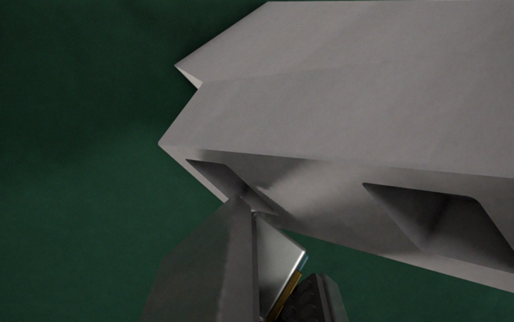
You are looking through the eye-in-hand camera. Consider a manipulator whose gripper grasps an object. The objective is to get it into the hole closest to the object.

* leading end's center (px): (271, 233)
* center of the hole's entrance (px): (231, 186)
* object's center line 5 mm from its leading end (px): (259, 252)
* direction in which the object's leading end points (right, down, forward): [0.53, -0.78, 0.33]
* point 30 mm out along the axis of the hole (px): (152, 303)
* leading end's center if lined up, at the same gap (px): (221, 201)
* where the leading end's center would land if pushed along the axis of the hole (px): (280, 218)

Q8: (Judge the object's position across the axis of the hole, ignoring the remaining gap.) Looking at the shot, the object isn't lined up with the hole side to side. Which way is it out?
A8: Right

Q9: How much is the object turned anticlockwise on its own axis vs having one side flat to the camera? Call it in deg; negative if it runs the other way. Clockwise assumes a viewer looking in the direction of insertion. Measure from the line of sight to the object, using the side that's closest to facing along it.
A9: -17

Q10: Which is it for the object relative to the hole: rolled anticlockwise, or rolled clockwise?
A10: anticlockwise

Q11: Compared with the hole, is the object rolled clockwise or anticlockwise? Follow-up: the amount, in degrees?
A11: anticlockwise, 20°
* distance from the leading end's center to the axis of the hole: 1.31 cm
